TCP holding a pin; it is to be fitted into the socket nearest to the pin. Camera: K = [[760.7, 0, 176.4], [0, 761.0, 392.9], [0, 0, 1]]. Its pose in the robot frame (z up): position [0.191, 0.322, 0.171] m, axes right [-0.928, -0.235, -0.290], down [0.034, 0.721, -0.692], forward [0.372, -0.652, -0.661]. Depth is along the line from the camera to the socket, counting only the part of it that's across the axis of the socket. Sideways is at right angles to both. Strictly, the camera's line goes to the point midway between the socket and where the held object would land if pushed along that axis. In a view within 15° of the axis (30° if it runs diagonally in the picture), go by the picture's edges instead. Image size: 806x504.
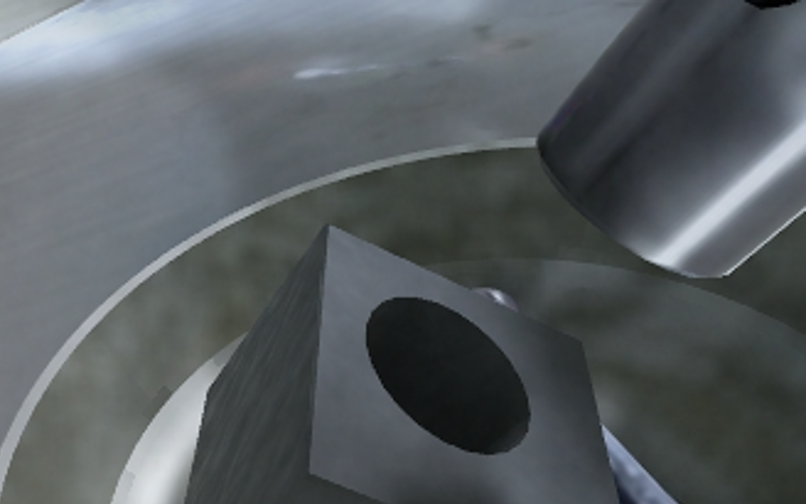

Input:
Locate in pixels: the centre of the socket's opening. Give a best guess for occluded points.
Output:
(449, 370)
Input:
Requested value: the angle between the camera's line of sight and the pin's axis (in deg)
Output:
74
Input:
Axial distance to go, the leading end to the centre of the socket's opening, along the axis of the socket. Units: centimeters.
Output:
3.01 cm
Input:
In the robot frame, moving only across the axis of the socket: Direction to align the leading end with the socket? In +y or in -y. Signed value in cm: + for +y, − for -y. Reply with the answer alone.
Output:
+0.03
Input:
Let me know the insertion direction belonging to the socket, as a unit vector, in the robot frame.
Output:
[0.64, 0.00, -0.77]
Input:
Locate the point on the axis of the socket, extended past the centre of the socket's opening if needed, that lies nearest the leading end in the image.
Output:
(628, 207)
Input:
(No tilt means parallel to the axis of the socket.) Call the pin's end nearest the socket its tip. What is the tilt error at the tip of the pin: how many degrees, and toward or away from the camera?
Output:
3° toward the camera
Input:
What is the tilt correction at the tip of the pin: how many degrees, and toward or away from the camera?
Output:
3° away from the camera
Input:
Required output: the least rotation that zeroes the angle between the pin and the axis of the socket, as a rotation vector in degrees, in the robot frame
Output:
[-3, -1, -3]
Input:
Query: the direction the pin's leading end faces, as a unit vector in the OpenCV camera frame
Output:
[-0.36, 0.61, 0.70]
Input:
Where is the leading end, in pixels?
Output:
(626, 204)
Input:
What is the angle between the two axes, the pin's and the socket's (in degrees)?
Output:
4
